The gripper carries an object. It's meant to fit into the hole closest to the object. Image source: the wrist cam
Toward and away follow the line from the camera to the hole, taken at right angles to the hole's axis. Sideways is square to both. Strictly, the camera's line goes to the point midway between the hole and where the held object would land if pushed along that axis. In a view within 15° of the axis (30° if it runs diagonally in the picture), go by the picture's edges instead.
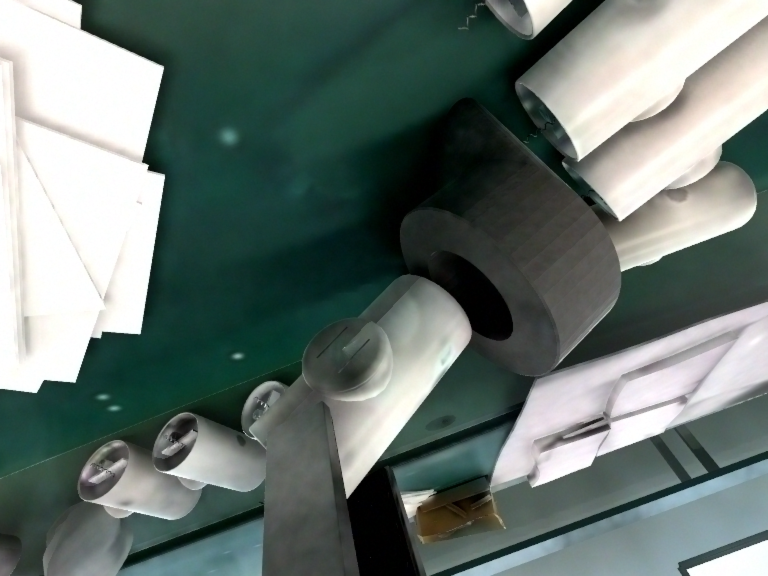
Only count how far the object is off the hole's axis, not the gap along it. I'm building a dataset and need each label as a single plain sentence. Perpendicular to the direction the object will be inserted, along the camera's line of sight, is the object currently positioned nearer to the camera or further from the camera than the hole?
It is positioned further from the camera.

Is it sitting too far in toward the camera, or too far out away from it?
Too far out away from it

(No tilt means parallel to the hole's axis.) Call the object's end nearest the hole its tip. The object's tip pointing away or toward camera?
away

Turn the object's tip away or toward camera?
toward

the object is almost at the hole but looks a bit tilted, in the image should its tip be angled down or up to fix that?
its tip should be angled down.
